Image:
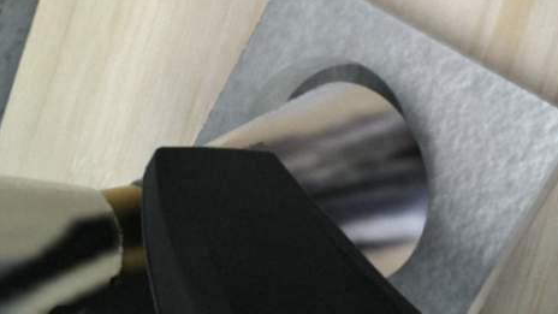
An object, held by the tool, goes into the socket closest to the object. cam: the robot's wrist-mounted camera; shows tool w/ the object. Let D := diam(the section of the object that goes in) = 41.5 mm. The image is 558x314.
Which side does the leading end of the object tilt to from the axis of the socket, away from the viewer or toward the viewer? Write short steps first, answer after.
If it were straight, the object would be seen about 23° from end-on
It's seen about 41° from end-on
Its rear end leans 41 - 23 = 18° away from the viewer, so its leading end points toward the viewer
Answer: toward

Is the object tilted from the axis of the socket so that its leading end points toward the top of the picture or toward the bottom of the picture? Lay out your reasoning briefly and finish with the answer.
Leading end at (343, 182)
50 mm back along its center line: (127, 232)
If it were straight, that would be at (200, 197)
The difference has a component of 35.1 px toward the bottom of the picture
At about 7.12 px/mm, that's 35.1 / 7.12 = 4.9 mm
Its rear end leans asin(4.9 / 50) = 6° that way, so its leading end points toward the top of the picture
Answer: up

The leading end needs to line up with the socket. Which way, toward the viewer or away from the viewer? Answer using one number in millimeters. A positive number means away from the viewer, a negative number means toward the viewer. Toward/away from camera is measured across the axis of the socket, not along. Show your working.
Leading end at (343, 182), socket at (321, 147)
Gap along the axis ≈ 15.5 mm
Pushed straight in, it lands at (370, 180)
Its miss has a component of 47.3 px toward the viewer
Scale that way ≈ 3.98 px/mm
Offset = 47.3 / 3.98 = 11.9 mm
Answer: 11.9
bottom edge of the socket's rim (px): (324, 241)
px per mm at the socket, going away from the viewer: 3.9
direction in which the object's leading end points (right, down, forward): [0.61, -0.04, 0.79]
